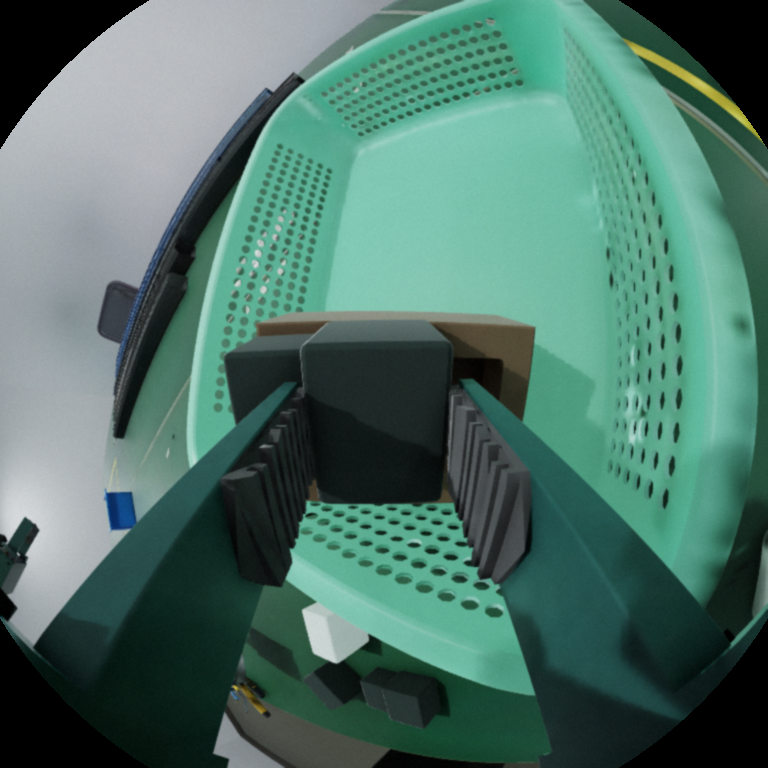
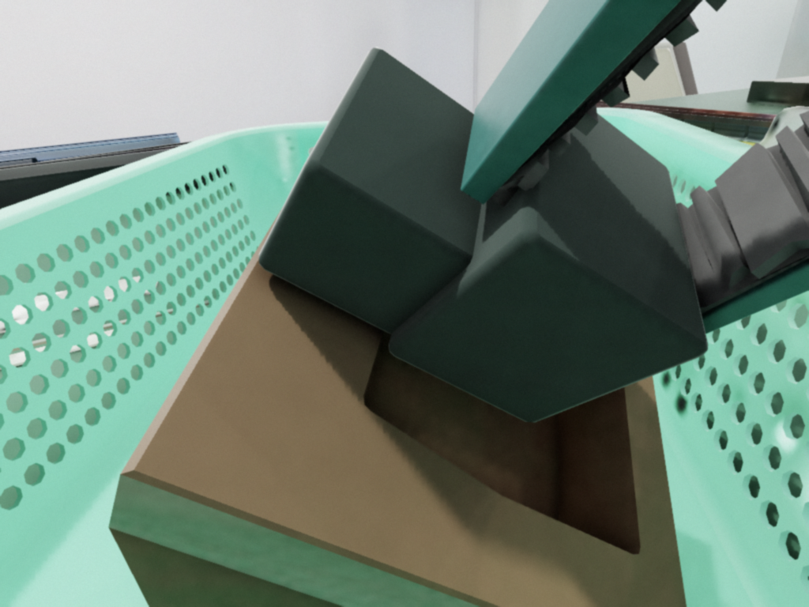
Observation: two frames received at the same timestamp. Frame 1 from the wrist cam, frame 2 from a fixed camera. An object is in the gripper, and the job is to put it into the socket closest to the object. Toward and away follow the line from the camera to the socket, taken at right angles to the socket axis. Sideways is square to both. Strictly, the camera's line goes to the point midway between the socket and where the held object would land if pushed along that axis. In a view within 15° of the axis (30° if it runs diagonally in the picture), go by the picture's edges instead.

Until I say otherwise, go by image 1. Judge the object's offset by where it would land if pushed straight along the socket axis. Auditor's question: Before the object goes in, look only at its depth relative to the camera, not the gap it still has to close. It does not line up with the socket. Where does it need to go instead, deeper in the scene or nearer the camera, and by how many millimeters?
Deeper in the scene, 12.5 mm
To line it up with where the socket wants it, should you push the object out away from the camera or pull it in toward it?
Push out
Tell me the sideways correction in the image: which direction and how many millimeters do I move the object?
Right, 28.3 mm
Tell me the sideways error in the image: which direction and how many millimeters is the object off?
Left, 28.3 mm
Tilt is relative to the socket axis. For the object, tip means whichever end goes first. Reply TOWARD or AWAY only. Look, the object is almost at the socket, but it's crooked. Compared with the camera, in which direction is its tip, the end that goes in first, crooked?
TOWARD
